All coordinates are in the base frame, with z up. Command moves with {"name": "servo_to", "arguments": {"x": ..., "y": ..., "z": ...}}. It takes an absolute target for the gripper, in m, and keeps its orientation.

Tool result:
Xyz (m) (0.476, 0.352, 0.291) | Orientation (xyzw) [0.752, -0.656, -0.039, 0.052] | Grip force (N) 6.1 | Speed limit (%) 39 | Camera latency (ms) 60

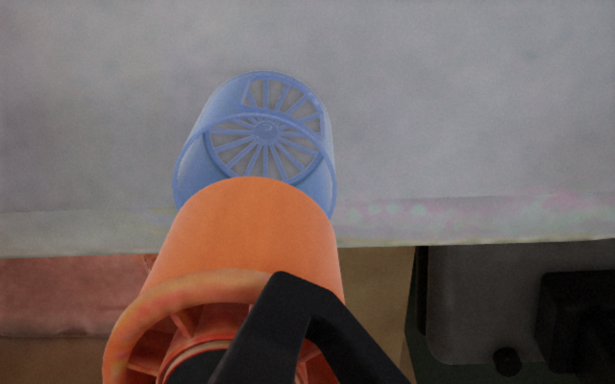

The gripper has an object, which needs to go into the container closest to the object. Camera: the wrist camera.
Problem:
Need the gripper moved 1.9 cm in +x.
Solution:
{"name": "servo_to", "arguments": {"x": 0.495, "y": 0.352, "z": 0.291}}
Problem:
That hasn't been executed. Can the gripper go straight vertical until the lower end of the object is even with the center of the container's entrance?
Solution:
{"name": "servo_to", "arguments": {"x": 0.476, "y": 0.352, "z": 0.259}}
